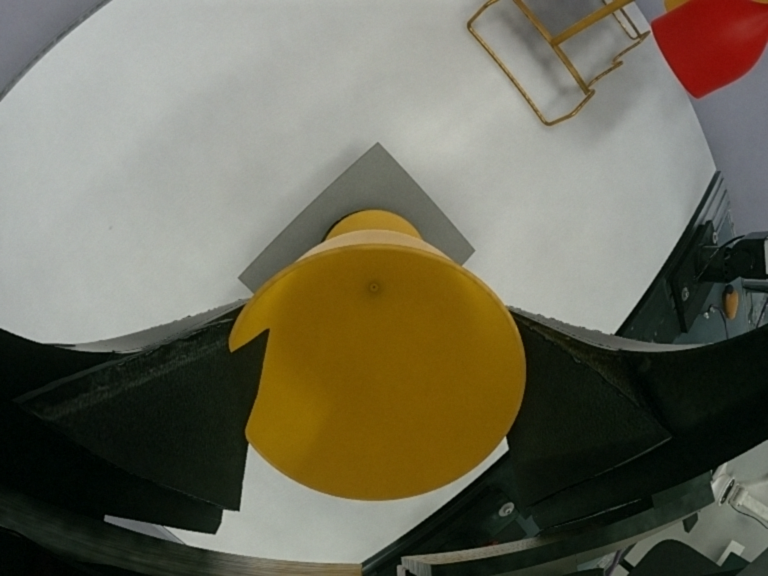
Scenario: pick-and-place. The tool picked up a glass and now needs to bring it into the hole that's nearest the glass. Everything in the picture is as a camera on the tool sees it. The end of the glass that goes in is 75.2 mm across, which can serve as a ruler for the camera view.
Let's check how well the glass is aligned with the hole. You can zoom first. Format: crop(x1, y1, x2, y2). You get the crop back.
crop(260, 70, 690, 500)
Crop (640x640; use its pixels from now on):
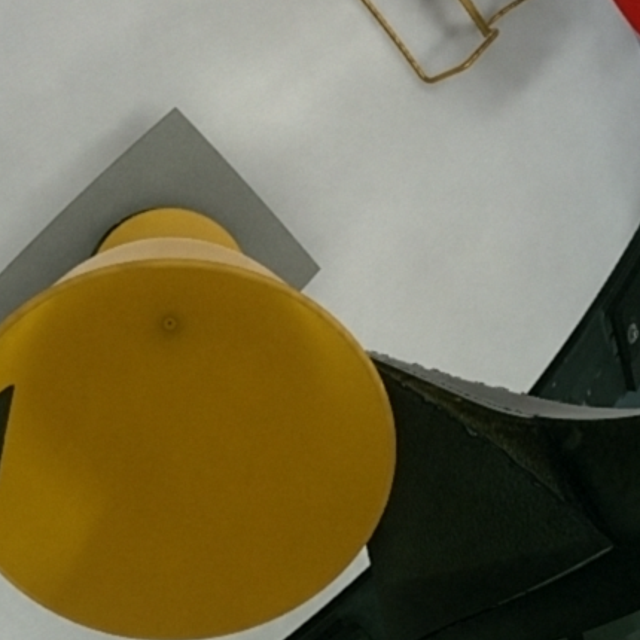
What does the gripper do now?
Swing the glass's tail end 13° right and 11° up in the image, pivoting on its leading end. Then guide it straight in.
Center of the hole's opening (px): (164,288)
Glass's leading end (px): (169,288)
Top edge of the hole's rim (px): (164,208)
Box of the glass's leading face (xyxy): [90, 208, 249, 363]
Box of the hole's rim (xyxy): [83, 208, 239, 367]
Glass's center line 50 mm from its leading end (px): (170,316)
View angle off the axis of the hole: 13°
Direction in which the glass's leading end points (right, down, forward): [-0.03, -0.28, 0.96]
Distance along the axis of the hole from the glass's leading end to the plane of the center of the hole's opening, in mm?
Hard to tell when looking along the axis: about 8 to 36 mm. A look from the side would settle it.
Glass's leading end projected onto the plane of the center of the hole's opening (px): (162,287)
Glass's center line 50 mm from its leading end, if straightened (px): (200,290)
